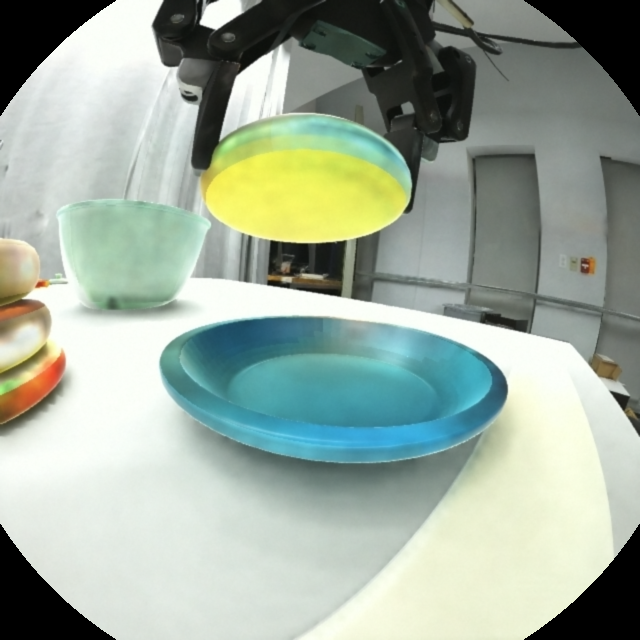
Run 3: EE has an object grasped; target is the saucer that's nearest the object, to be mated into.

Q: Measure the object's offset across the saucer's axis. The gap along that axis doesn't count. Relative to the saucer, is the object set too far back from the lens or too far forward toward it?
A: Too far back from the lens, 17.0 mm.
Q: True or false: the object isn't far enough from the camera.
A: False
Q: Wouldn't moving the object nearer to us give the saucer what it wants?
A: Yes
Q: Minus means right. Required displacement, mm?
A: -15.2 mm
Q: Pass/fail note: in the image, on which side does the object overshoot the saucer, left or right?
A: Left
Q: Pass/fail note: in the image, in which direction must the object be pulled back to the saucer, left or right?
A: Right
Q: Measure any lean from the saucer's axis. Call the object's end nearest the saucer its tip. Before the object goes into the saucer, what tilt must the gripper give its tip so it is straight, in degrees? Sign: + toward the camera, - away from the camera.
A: -12°
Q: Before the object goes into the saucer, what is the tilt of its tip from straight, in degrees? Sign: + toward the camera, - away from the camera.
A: +12°
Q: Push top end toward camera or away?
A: toward
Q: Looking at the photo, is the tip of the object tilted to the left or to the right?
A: To the right.
